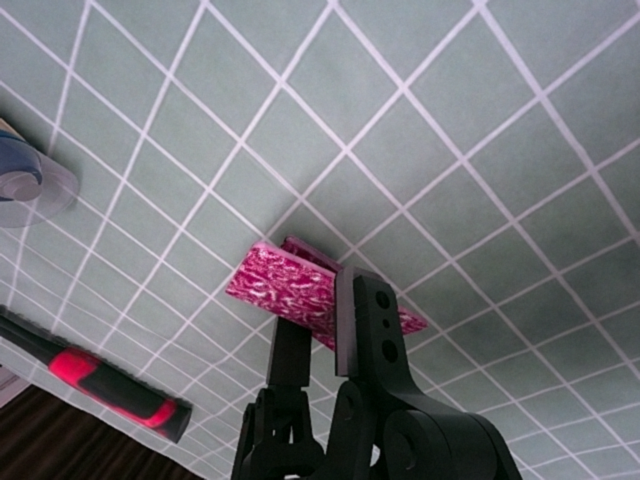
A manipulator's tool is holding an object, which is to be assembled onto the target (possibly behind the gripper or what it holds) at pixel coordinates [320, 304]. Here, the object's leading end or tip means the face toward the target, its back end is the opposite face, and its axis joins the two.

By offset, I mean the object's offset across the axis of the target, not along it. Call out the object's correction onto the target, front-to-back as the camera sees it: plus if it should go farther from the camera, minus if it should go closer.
+27.9 mm
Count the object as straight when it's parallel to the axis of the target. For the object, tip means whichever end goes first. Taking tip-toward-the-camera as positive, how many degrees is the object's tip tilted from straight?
24 degrees
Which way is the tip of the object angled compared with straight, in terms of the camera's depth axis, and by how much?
Toward the camera, 24°
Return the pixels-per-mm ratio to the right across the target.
1.5
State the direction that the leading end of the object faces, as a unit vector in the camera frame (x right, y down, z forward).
[0.19, -0.73, 0.65]
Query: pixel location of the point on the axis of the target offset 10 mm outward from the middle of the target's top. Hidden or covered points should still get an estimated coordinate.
(318, 315)
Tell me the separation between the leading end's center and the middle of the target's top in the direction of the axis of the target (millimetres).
30.6 mm
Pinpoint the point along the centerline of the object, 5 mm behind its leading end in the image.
(319, 312)
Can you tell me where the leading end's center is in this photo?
(321, 303)
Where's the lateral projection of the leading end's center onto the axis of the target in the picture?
(313, 341)
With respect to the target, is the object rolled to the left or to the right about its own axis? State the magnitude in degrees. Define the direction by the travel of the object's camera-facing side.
Left, 1 deg
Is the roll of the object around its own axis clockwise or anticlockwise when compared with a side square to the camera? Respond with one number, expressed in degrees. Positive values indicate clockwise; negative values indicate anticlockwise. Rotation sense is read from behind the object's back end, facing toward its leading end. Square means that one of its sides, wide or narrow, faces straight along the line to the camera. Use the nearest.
26
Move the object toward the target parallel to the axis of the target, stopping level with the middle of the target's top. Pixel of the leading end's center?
(327, 271)
